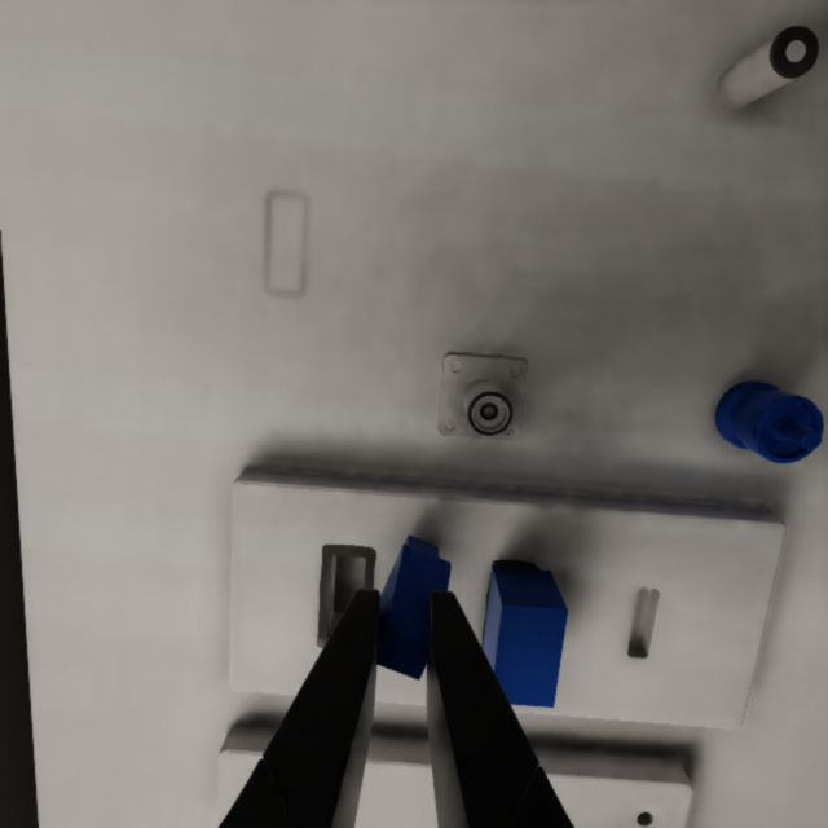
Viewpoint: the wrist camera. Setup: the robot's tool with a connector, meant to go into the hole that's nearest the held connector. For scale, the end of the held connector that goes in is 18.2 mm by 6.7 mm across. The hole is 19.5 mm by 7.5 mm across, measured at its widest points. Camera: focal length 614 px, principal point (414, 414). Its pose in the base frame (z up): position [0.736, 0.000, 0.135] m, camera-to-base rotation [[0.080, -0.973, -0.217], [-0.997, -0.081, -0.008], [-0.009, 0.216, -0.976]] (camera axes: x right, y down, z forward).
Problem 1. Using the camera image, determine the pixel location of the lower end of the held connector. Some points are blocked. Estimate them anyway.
(406, 579)
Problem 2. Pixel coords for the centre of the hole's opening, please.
(346, 597)
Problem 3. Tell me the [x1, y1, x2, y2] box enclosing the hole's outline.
[326, 554, 366, 639]
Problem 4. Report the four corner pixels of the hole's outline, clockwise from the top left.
(331, 554), (366, 557), (360, 639), (326, 637)
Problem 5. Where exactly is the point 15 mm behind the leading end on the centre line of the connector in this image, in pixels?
(405, 614)
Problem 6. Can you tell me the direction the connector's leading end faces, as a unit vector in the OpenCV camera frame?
[0.00, -0.17, 0.99]
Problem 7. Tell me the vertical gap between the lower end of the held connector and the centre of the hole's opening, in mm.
3
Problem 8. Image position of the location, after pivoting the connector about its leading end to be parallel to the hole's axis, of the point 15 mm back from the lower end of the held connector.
(404, 618)
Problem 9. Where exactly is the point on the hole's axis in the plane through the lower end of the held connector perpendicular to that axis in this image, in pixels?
(344, 605)
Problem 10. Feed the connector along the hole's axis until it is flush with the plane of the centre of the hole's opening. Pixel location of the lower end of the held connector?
(406, 571)
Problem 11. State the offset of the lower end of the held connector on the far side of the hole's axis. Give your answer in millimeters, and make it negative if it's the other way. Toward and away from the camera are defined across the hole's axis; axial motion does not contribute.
-8
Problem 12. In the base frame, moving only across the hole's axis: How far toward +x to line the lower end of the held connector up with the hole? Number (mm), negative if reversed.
-7
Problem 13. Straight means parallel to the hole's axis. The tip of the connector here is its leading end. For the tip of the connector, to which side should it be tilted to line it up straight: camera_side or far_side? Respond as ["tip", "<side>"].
["tip", "camera_side"]
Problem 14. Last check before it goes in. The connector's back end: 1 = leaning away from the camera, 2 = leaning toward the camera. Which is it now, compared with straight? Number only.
2
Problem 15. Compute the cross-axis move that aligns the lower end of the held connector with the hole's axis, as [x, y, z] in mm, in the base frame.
[-7.2, 12.5, 0.0]
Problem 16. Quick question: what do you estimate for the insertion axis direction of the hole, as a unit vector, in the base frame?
[0.00, 0.00, -1.00]
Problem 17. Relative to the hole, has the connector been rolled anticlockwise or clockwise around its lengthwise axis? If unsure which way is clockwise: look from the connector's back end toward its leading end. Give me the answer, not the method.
clockwise
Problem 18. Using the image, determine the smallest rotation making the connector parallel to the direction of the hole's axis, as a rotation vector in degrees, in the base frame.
[0, -3, 0]
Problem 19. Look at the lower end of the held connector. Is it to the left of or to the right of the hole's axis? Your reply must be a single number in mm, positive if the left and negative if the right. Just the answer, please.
-12
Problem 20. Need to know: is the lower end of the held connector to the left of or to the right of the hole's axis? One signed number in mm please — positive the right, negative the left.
12
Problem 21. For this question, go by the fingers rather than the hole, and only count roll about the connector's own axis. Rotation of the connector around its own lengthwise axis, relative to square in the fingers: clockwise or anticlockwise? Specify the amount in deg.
20 degrees clockwise
